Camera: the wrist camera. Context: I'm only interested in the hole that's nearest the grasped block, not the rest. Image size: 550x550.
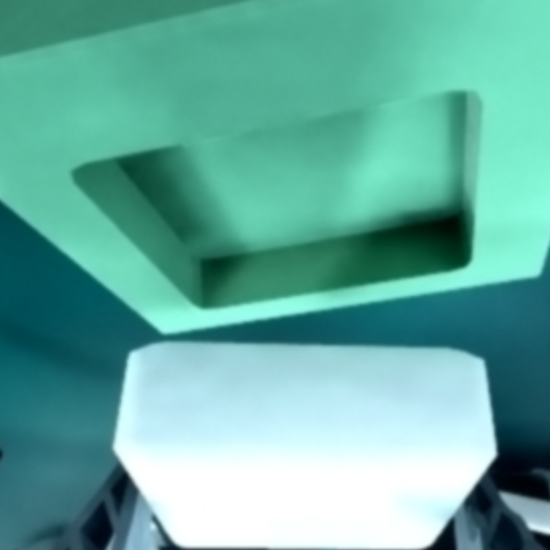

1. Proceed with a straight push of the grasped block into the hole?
No. Swing the grasped block's back end 4.9° right and 11.7° away from the camera, pivoting on its leading end. Turn it 13.6° counterclockwise, as seen from its back end. Move the grasped block 2.4 mm right and 18.9 mm towards the camera. Then guide it straight in.

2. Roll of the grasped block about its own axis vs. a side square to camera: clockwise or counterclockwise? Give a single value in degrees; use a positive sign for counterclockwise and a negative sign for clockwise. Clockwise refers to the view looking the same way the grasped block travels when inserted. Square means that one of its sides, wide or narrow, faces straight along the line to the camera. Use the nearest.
-0.6
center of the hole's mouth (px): (304, 227)
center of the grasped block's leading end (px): (307, 409)
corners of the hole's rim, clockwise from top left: (59, 168), (484, 83), (471, 268), (199, 311)
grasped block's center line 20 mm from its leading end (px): (305, 509)
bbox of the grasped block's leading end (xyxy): [135, 336, 479, 459]
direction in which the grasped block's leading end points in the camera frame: [-0.01, -0.88, 0.47]
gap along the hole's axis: 28.6 mm
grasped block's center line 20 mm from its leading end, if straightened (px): (315, 513)
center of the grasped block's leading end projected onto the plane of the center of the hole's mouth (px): (296, 276)
